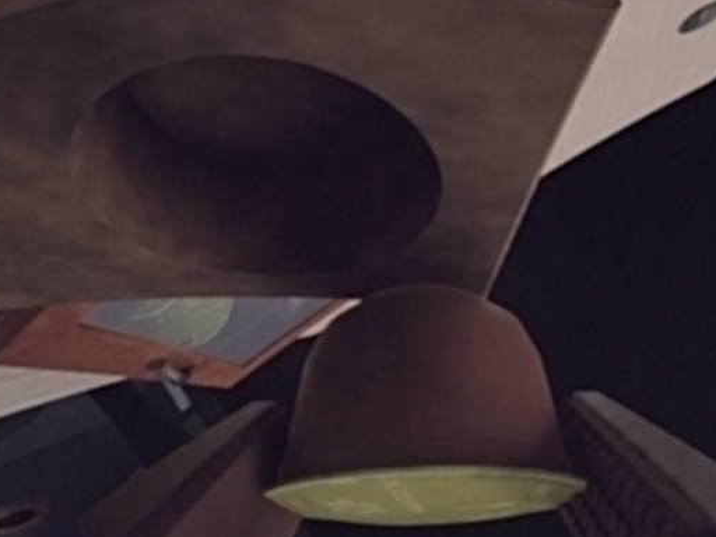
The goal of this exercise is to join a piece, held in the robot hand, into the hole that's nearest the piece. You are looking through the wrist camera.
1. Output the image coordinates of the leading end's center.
(422, 310)

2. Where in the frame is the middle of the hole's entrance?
(250, 192)

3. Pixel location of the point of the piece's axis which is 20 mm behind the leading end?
(424, 418)

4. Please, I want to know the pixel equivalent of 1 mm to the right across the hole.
7.6

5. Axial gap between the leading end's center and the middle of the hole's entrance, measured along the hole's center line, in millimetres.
2.0 mm

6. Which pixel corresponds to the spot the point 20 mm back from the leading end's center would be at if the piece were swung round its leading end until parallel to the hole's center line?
(417, 420)

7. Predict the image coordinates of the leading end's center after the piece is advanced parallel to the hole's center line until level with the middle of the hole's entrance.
(422, 299)

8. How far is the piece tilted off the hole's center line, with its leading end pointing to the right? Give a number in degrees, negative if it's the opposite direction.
-3

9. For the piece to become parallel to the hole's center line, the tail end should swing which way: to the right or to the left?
Left

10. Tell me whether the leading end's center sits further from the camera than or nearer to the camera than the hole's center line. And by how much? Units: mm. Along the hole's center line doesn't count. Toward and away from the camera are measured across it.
Further, 29.8 mm

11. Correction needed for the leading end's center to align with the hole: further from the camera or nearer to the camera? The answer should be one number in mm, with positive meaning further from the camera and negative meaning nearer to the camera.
-29.8

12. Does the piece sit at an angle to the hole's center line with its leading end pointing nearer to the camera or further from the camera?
Further
